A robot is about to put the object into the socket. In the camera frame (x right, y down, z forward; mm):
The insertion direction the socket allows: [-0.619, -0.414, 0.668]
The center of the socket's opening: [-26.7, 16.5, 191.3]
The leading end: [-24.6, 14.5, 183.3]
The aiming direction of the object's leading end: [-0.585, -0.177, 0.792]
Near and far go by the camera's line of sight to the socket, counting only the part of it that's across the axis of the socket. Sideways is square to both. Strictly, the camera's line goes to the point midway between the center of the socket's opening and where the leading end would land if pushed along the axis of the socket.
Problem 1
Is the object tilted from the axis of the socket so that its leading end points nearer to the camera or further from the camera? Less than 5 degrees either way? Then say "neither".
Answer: Further
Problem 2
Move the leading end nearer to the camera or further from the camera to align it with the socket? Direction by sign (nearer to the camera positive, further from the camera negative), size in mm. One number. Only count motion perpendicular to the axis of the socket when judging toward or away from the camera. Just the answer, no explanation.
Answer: -6.0
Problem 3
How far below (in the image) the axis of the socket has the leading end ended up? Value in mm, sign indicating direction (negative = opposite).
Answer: -1.7
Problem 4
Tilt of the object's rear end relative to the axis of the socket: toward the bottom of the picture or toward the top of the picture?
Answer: Up
